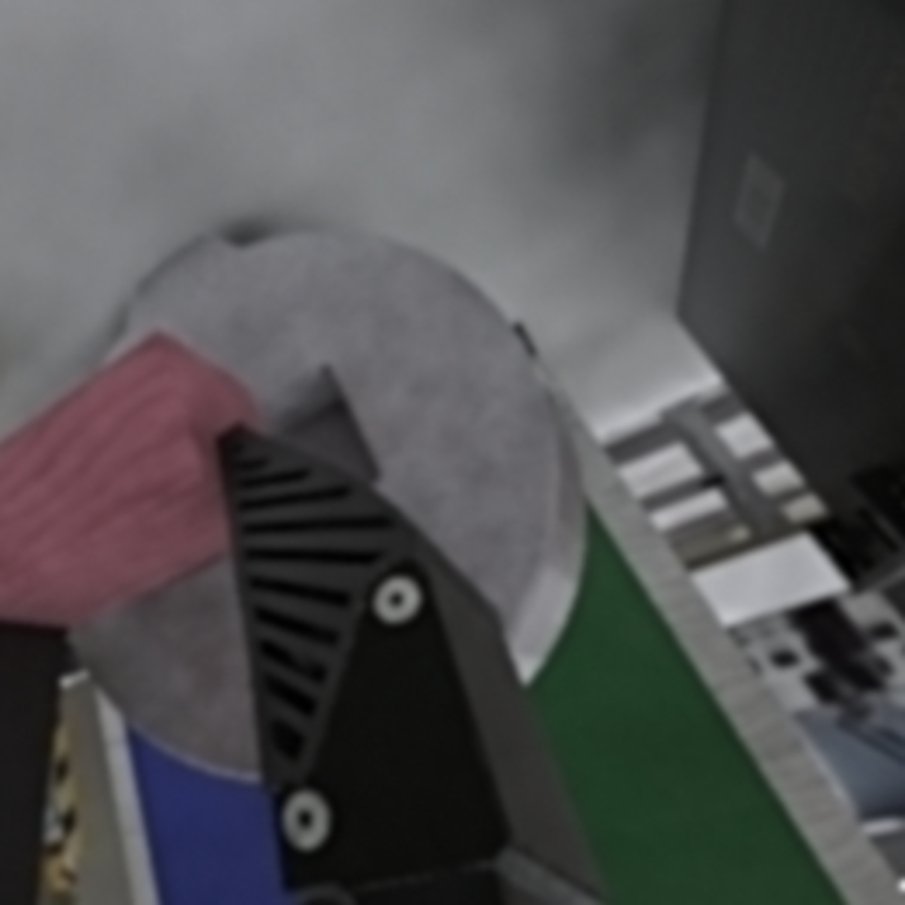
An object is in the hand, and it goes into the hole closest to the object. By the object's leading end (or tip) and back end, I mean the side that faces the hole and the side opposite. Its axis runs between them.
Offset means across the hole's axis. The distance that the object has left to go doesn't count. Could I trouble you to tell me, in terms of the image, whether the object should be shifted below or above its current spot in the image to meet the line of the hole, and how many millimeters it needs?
Above, 15.8 mm

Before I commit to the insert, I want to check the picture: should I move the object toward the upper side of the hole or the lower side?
Move it toward the upper side in the picture.

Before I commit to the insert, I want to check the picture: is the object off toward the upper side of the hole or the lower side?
It's off toward the lower side in the picture.
